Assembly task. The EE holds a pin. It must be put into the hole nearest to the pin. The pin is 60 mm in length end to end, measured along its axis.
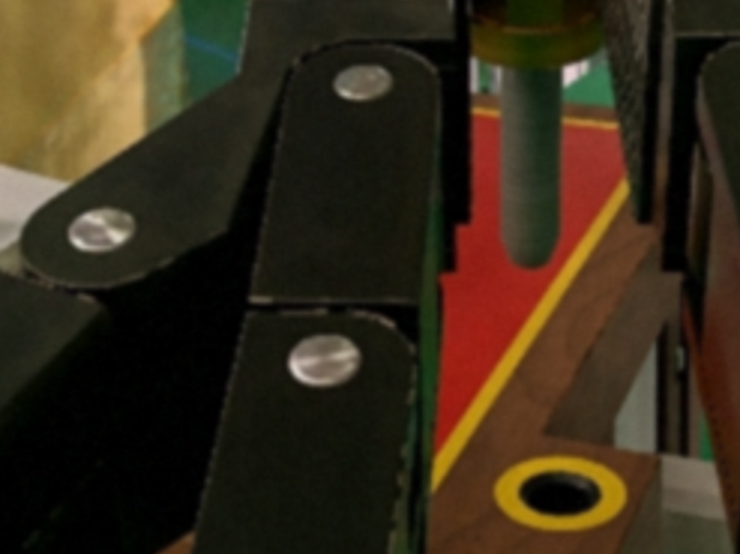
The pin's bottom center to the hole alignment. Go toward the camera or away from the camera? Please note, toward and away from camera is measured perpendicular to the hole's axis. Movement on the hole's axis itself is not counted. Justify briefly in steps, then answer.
Bottom at (529, 260), hole at (560, 492)
Gap along the axis ≈ 22.6 mm
Pushed straight in, it lands at (532, 460)
Its miss has a component of 31.7 px away from the camera
Scale that way ≈ 5.47 px/mm
Offset = 31.7 / 5.47 = 5.8 mm
Answer: Toward
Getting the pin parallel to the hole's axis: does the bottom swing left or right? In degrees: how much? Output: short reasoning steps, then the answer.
Bottom at (529, 260)
20 mm back along its center line: (531, 77)
If it were straight, that would be at (526, 70)
The difference has a component of 4.4 px right
At about 10.51 px/mm, that's 4.4 / 10.51 = 0.4 mm
Its top leans asin(0.4 / 20) = 1° that way, so its bottom points left
Answer: 1° right
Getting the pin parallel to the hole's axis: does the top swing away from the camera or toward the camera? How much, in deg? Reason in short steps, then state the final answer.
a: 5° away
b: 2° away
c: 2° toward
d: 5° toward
If it were straight, the pin would be seen about 64° from end-on
It's seen about 59° from end-on
Its top leans 64 - 59 = 5° toward the camera, so its bottom points away from the camera
Answer: a
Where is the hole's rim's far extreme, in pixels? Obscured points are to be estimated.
(559, 472)
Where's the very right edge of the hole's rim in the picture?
(597, 492)
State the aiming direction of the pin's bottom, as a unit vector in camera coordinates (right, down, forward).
[0.02, 0.92, 0.38]
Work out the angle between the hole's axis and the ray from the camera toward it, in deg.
57
